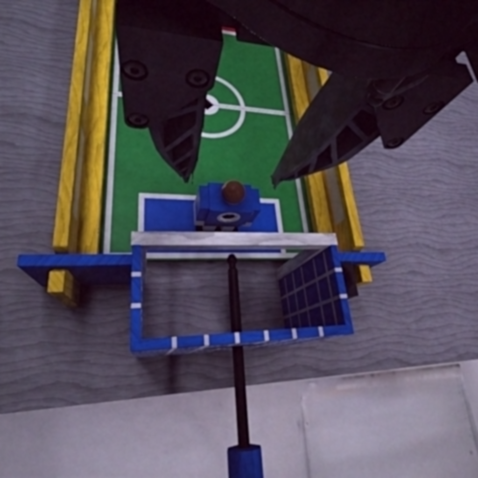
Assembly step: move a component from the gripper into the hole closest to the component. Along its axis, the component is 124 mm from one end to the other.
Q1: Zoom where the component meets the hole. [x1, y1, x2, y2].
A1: [150, 190, 290, 330]
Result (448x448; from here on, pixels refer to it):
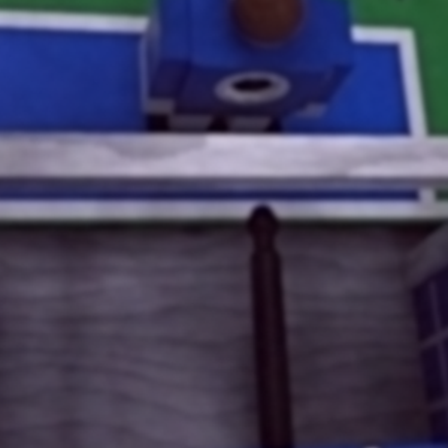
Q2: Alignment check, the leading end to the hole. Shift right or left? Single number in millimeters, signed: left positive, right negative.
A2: +0.1
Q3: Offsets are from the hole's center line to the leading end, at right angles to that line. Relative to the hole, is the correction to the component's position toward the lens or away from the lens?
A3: Away from the lens
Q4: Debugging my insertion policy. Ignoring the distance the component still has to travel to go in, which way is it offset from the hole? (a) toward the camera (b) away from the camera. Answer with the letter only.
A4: a
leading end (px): (261, 205)
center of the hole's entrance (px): (252, 88)
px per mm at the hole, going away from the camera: 2.4
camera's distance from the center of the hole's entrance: 17.8 cm
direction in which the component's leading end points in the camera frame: [-0.07, -0.93, 0.35]
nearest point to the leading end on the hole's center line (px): (261, 208)
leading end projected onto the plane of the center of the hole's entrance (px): (252, 84)
